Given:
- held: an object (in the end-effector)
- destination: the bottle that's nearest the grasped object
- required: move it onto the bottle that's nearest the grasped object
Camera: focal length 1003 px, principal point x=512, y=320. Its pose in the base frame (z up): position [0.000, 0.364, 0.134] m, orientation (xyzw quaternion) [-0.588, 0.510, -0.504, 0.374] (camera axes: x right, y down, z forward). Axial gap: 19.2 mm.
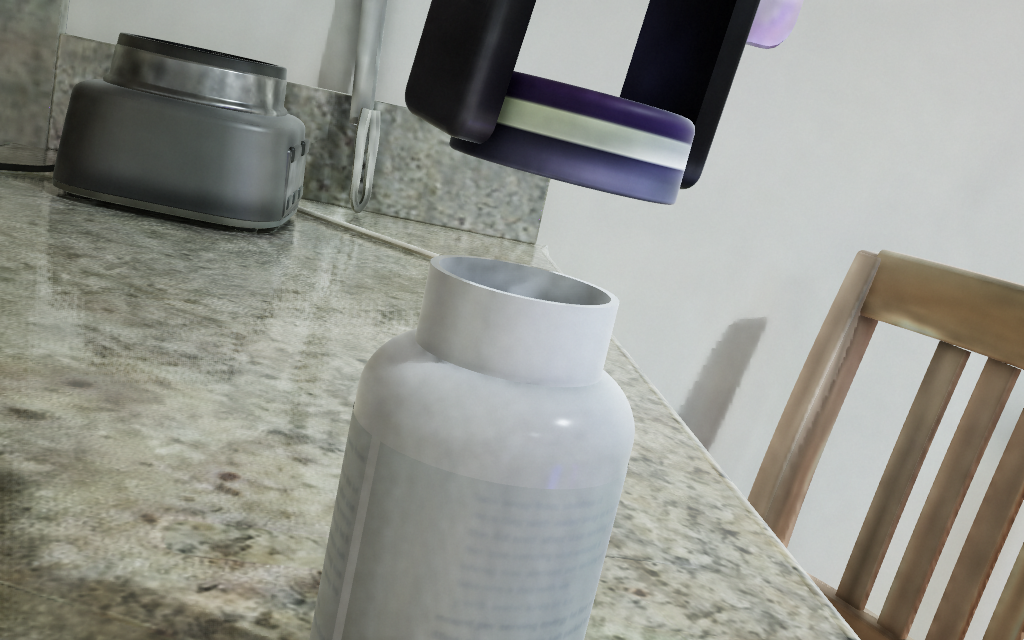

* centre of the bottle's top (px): x=525, y=279
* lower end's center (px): x=561, y=175
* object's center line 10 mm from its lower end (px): x=576, y=118
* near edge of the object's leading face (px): x=561, y=181
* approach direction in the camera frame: [-0.21, 0.95, 0.21]
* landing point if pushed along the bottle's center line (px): x=537, y=282
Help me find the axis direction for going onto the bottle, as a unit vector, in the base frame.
[0.00, 0.00, -1.00]
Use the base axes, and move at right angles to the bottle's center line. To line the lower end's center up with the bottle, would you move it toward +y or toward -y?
+y
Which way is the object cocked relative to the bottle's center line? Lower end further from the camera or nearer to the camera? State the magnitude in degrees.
nearer, 1 degree
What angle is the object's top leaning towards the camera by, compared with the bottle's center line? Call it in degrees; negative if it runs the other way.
-1
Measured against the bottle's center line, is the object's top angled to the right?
yes
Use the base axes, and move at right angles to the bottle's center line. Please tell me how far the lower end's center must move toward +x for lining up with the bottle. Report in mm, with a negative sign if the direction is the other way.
+0.3
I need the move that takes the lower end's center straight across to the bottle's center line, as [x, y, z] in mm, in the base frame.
[0.3, 2.2, 0.0]
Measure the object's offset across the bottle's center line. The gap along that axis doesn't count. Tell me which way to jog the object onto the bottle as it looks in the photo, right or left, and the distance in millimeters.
Left, 2.2 millimeters
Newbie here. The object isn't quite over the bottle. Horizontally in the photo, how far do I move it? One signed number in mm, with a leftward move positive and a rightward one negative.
+2.2 mm
